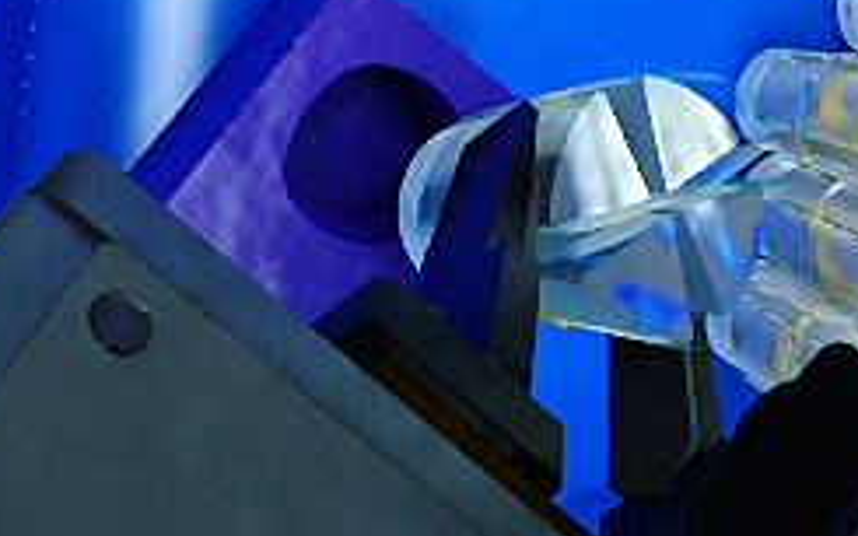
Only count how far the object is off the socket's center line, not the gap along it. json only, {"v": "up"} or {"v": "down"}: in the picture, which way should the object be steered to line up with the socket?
{"v": "up"}

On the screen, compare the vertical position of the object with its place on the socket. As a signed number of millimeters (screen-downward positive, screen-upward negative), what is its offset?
+9.3 mm

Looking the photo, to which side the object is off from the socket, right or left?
Right

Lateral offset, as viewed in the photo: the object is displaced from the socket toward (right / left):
Right

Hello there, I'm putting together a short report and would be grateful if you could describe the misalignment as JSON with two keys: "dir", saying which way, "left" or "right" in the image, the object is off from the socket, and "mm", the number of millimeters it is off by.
{"dir": "right", "mm": 16.3}

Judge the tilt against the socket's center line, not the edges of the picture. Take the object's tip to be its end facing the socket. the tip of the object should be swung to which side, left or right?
right

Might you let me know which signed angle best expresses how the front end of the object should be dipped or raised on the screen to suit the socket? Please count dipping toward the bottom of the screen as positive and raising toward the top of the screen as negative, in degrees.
-15.0°
